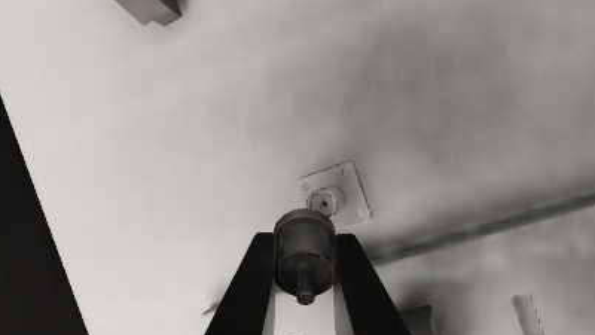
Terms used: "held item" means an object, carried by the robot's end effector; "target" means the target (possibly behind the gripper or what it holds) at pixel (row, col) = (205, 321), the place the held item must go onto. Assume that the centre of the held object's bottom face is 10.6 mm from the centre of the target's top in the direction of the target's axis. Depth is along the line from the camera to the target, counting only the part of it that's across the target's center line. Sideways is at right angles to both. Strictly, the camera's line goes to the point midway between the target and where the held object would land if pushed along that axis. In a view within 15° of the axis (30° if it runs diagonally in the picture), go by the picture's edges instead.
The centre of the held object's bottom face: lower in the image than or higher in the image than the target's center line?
Lower
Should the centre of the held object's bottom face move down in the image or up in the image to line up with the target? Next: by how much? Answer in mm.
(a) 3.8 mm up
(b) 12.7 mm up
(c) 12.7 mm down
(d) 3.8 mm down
a
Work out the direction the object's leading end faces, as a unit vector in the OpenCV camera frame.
[0.00, -0.57, 0.82]
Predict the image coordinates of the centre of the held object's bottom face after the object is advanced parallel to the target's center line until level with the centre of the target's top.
(314, 226)
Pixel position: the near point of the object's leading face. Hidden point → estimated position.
(330, 218)
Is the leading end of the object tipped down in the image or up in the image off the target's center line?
Up
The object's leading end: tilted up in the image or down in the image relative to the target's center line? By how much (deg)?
31° up
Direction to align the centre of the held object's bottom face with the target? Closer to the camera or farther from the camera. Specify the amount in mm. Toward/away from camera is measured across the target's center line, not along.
4.3 mm closer
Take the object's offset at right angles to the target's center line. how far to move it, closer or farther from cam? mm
closer, 4.3 mm
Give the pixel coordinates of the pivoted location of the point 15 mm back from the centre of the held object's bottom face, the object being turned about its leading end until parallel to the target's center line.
(285, 245)
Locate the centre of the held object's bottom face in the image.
(304, 233)
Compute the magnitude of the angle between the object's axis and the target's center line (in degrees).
31
